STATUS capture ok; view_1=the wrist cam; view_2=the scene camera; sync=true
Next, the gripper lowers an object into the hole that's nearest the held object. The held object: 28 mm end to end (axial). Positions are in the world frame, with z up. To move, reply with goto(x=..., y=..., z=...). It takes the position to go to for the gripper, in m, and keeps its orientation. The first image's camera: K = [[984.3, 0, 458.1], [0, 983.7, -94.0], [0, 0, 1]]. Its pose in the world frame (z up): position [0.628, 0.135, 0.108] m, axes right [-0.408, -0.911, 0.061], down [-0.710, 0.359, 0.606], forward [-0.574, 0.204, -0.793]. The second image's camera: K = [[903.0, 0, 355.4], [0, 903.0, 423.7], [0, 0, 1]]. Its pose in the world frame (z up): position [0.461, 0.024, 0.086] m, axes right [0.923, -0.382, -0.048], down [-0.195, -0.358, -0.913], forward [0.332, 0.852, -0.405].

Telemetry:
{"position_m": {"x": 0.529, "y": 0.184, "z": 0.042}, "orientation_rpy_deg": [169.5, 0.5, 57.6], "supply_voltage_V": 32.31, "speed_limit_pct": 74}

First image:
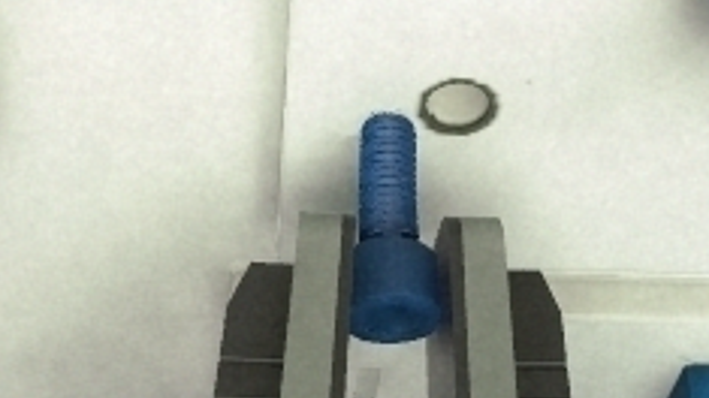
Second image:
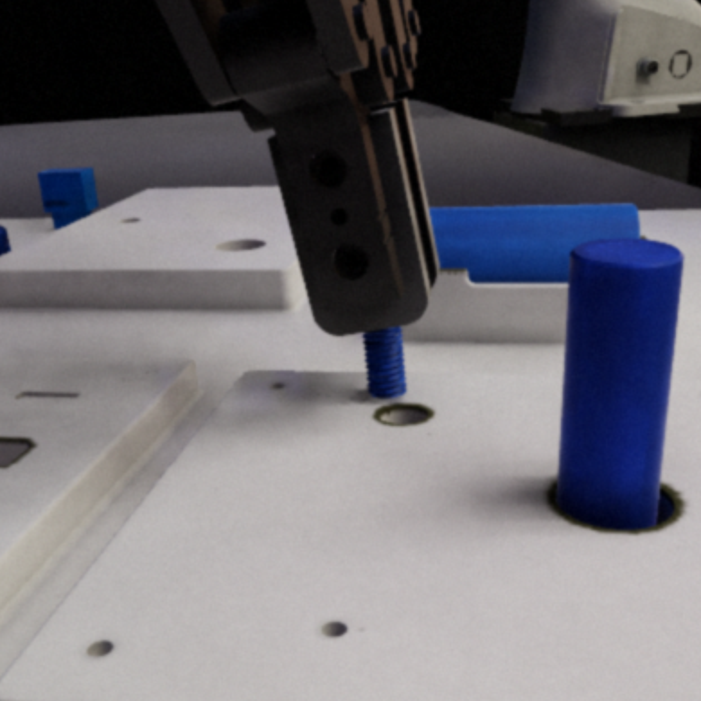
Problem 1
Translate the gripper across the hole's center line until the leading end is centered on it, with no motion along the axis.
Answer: goto(x=0.528, y=0.174, z=0.042)
